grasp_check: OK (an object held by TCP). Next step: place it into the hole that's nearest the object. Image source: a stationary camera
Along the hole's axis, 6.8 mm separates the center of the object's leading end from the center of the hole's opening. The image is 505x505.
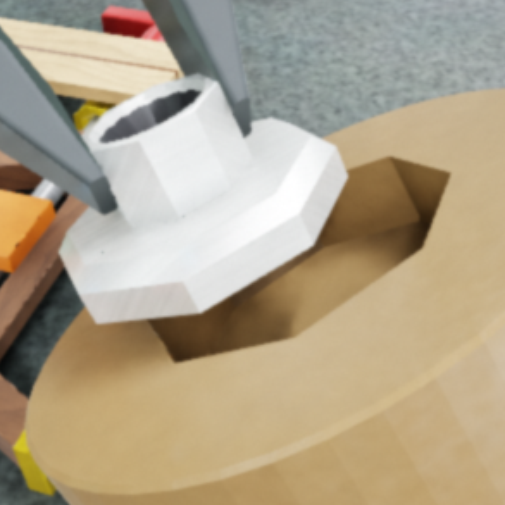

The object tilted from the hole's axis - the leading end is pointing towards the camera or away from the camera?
Away
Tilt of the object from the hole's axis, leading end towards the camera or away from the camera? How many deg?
7 degrees away
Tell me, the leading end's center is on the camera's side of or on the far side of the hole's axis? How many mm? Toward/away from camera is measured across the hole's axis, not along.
9.5 mm to the far side
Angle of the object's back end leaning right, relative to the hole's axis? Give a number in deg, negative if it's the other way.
5
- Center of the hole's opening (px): [292, 249]
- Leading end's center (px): [208, 230]
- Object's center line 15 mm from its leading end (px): [169, 154]
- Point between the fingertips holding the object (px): [173, 158]
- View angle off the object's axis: 65 degrees
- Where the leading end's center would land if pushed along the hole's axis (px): [228, 263]
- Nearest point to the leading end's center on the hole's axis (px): [272, 214]
